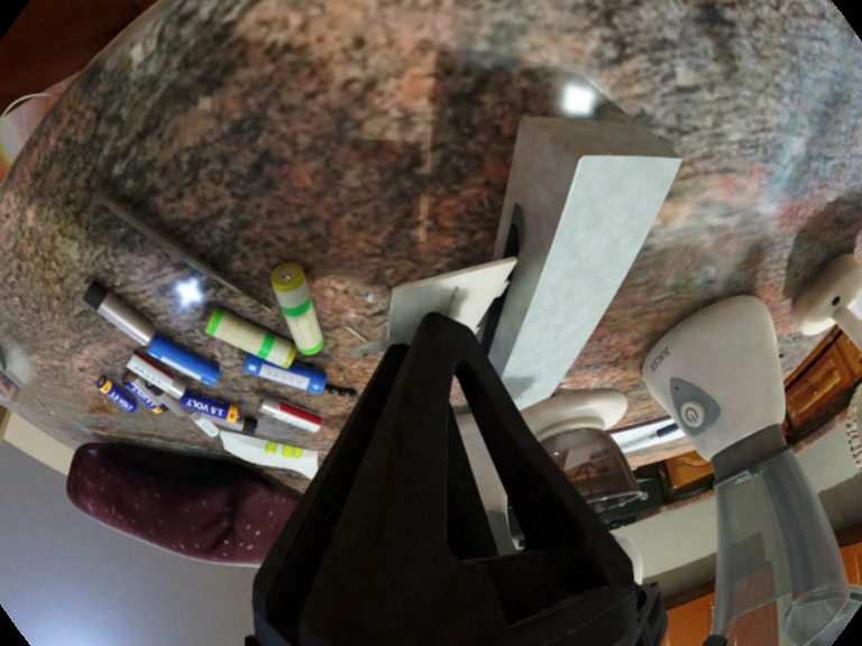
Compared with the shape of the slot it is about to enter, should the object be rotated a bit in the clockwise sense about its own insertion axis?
No
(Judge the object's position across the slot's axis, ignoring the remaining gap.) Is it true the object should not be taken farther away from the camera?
Yes
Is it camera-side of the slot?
No.
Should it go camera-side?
Yes.
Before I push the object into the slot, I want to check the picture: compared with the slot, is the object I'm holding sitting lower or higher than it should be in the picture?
lower
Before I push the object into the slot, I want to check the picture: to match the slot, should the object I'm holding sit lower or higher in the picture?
higher
